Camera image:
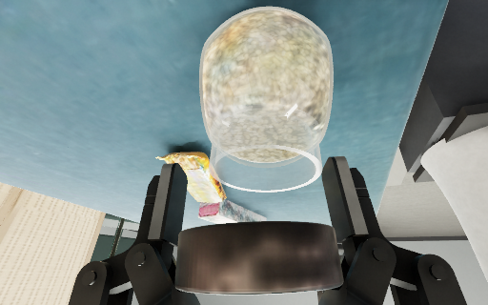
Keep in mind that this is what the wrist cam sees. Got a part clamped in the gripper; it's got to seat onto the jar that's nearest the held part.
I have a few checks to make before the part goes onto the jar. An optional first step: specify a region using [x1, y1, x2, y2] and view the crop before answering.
[120, 65, 360, 305]
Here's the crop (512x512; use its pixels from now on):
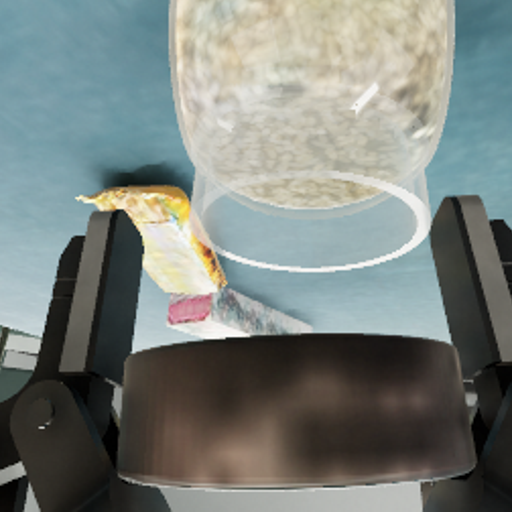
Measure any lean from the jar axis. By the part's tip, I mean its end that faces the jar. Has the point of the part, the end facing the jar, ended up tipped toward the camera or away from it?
Toward the camera
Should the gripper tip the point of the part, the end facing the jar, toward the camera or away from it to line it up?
Away from it
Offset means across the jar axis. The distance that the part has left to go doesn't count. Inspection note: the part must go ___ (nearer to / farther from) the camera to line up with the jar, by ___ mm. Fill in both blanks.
Farther from, 9.3 mm
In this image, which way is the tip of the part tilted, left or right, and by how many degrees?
Left, 4 degrees
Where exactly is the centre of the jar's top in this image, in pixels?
(307, 231)
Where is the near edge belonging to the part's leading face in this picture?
(286, 332)
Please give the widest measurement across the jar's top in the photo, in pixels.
243 px
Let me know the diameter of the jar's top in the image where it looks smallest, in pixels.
101 px
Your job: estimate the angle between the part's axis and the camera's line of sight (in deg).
84°
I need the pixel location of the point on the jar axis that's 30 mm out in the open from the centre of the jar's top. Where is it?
(307, 353)
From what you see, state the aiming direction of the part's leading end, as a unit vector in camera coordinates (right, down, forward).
[-0.03, -0.90, 0.43]
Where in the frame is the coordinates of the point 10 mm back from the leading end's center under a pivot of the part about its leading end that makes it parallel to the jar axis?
(288, 410)
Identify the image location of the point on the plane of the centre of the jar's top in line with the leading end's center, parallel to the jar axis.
(291, 215)
